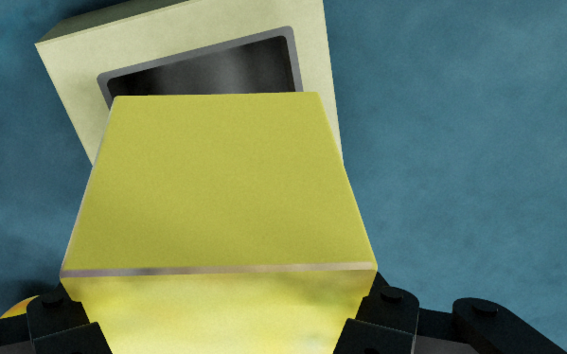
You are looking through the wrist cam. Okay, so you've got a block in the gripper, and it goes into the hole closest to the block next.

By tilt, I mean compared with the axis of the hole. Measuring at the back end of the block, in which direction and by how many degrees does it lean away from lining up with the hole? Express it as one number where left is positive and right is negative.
+2°
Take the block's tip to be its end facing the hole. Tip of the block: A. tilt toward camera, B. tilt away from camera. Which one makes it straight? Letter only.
B
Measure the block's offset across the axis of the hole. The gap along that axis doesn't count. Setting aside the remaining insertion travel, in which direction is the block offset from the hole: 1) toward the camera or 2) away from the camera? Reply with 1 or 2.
2
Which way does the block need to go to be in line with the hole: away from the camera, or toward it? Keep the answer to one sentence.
It needs to go toward the camera.
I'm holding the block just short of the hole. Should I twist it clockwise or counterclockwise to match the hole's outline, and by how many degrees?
Counterclockwise, 13 degrees.
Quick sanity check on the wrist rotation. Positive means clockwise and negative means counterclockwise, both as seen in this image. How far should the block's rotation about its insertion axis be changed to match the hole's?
-13°
